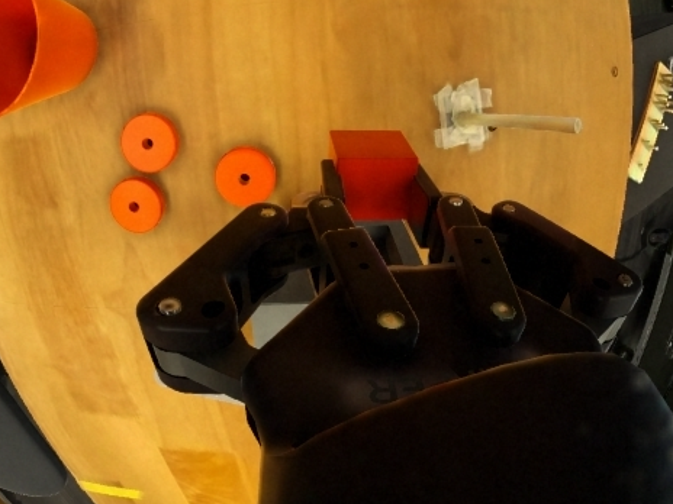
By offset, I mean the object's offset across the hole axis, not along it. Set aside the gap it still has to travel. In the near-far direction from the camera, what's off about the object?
It's too near the camera.
